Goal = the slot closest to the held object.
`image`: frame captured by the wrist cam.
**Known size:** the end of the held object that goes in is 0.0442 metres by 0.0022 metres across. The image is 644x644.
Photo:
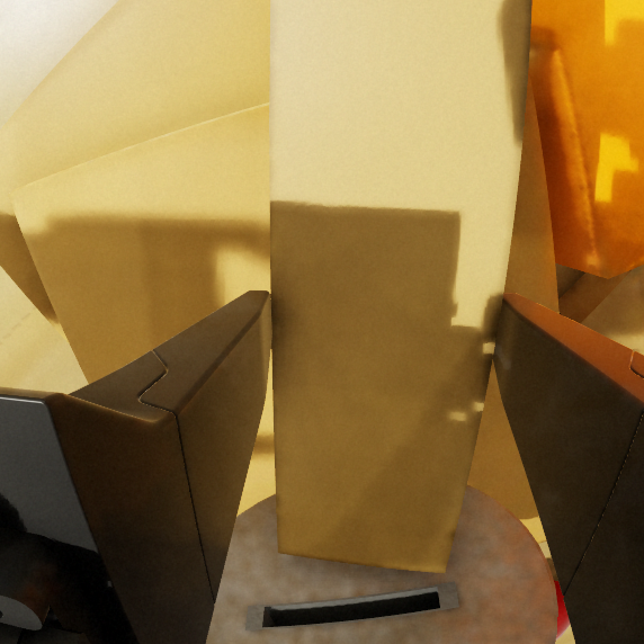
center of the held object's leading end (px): [360, 563]
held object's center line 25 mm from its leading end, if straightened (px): [341, 505]

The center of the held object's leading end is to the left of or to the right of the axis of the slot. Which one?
right
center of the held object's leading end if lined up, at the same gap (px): [338, 584]
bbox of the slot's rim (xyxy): [262, 586, 440, 627]

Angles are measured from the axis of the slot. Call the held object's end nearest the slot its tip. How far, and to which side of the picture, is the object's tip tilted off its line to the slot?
15° to the left
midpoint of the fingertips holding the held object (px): [378, 318]

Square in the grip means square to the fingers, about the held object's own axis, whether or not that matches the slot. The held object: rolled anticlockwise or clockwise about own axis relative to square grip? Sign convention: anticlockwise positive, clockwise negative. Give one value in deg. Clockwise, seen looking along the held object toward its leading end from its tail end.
-10

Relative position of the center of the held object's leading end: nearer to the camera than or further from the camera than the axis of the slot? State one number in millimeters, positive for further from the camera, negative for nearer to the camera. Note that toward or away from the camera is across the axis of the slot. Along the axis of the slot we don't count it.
4

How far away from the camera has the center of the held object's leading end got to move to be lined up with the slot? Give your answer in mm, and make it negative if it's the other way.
-4
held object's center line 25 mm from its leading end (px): [368, 499]
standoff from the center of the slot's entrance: 14 mm
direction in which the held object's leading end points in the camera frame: [-0.02, 0.92, 0.38]

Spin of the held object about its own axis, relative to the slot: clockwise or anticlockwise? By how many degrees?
10° clockwise

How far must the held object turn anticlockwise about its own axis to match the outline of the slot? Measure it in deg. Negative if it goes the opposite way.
10
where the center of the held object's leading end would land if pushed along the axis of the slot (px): [369, 590]
